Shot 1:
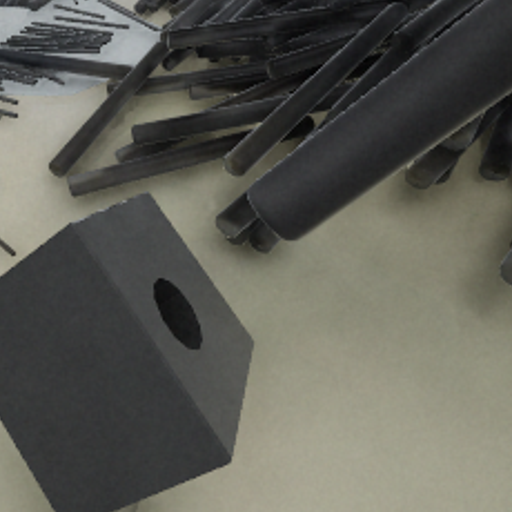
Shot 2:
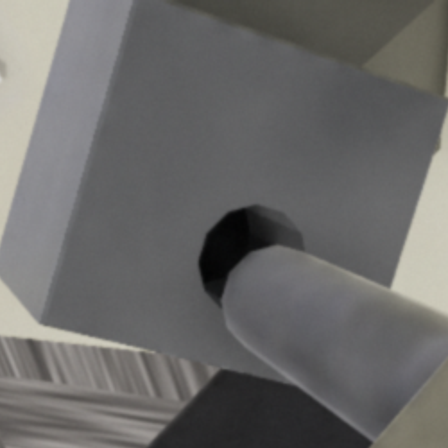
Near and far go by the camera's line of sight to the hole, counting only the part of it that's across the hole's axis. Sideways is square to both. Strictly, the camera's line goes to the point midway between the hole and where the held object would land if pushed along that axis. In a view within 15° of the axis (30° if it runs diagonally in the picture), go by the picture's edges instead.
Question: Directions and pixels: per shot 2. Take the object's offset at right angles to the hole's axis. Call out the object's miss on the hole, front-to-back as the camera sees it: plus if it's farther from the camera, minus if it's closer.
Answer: -5.3 mm
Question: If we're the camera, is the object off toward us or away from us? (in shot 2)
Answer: toward us
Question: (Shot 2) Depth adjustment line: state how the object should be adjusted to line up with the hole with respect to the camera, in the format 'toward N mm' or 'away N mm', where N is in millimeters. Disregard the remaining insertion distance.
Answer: away 5.3 mm
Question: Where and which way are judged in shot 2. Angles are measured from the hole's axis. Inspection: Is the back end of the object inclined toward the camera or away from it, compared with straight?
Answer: The back end is inclined 5° toward the camera.
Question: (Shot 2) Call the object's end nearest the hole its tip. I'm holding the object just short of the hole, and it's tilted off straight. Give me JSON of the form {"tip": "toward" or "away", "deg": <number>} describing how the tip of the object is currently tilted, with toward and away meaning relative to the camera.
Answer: {"tip": "away", "deg": 5}
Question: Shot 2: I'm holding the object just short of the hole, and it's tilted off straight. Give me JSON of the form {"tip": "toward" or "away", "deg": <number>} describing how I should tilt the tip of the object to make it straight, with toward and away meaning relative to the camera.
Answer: {"tip": "toward", "deg": 5}
